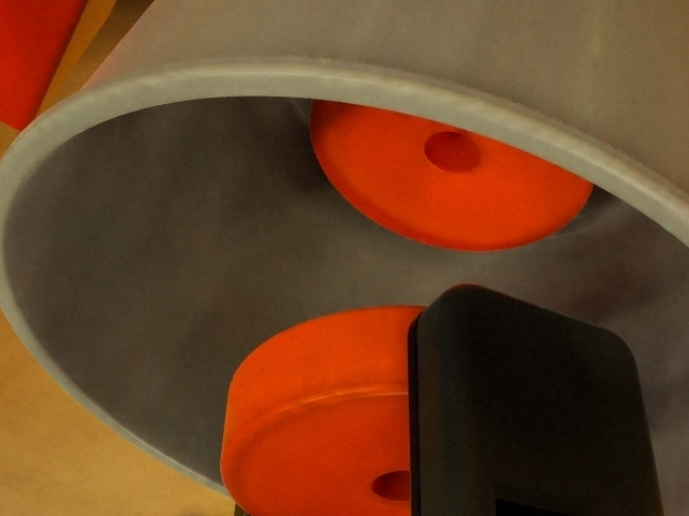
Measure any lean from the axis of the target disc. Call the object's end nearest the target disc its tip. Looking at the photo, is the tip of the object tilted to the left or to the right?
To the left.

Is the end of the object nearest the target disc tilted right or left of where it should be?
left

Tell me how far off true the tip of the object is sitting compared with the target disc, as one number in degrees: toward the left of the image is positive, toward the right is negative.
13.6°

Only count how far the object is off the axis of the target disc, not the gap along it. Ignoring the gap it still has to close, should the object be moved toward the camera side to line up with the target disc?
Yes

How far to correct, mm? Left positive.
2.5 mm

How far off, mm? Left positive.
-2.5 mm

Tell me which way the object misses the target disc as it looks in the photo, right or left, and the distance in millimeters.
Right, 2.5 millimeters

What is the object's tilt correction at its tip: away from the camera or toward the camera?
The tip needs 2.2° toward the camera.

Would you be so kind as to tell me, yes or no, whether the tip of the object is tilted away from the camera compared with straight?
Yes

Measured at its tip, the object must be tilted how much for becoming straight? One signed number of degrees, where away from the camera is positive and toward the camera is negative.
-2.2°
